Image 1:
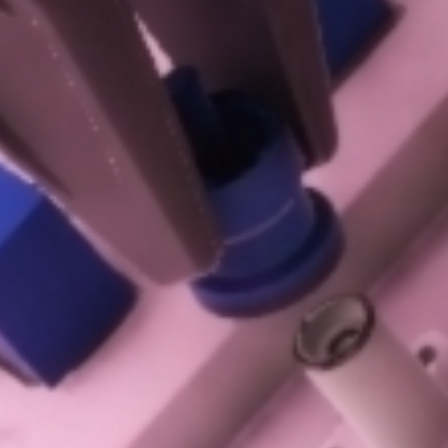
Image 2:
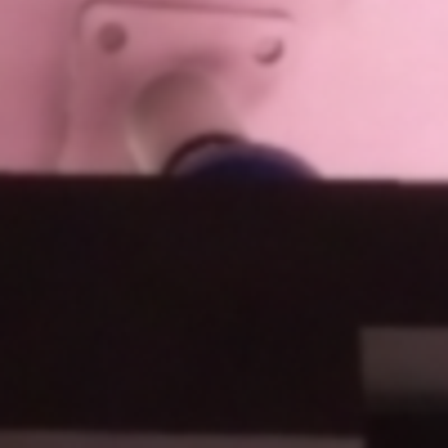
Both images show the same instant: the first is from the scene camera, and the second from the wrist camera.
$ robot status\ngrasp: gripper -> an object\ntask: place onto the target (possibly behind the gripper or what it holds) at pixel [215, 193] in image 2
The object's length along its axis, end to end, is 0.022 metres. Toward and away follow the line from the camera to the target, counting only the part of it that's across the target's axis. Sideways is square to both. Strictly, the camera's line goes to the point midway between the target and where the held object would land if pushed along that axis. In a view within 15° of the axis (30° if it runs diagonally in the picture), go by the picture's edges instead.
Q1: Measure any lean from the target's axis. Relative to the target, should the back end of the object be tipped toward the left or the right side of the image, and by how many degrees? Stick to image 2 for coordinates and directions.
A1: Toward the right side, 8 degrees

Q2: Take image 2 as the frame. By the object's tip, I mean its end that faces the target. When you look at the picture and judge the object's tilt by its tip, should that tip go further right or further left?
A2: The tip should go further left.

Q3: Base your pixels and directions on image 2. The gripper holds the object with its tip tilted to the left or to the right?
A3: The tip is tilted to the right.

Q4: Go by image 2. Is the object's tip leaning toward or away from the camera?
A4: It's leaning away from the camera.
